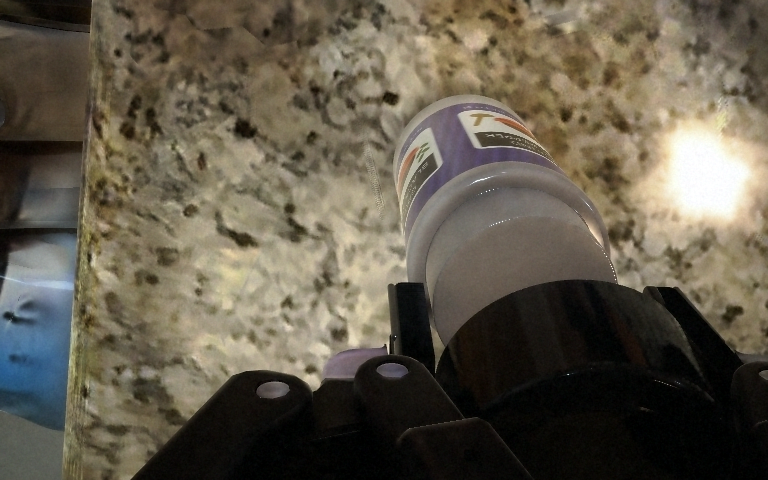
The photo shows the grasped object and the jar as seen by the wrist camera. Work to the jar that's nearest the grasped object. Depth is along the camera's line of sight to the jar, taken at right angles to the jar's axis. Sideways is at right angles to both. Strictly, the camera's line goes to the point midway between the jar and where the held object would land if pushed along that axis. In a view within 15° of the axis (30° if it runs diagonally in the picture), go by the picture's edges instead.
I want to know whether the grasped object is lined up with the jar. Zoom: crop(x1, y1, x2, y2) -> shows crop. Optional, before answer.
crop(310, 100, 690, 480)
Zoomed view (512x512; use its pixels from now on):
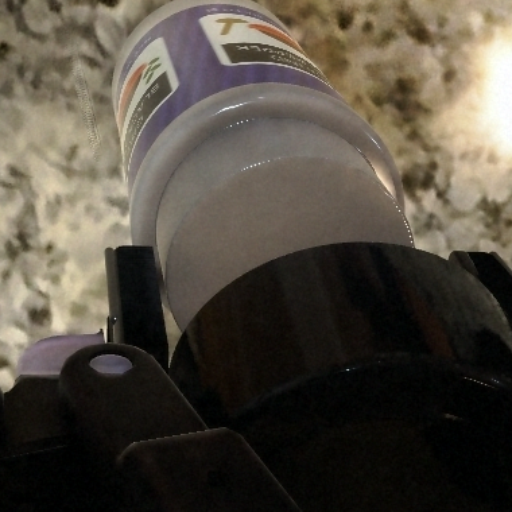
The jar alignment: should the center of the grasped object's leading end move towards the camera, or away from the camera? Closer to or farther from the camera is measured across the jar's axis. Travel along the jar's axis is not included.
Towards
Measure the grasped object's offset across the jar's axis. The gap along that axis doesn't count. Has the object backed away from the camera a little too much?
Yes
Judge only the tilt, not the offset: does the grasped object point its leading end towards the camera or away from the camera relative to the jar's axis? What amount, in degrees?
Towards, 10°
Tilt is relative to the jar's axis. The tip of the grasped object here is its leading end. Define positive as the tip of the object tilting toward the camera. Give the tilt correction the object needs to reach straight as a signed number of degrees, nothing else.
-10
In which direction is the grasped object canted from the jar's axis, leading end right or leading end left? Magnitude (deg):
Right, 5°
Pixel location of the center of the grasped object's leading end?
(338, 380)
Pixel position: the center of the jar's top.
(290, 274)
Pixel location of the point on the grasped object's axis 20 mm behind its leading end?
(373, 500)
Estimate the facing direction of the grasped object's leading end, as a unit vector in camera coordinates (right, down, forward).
[-0.01, -0.54, 0.84]
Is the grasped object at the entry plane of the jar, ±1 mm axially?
No
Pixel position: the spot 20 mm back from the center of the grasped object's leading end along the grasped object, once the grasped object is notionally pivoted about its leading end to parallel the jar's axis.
(379, 473)
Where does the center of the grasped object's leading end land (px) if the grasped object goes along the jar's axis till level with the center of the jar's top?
(296, 285)
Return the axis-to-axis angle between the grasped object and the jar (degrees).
11°
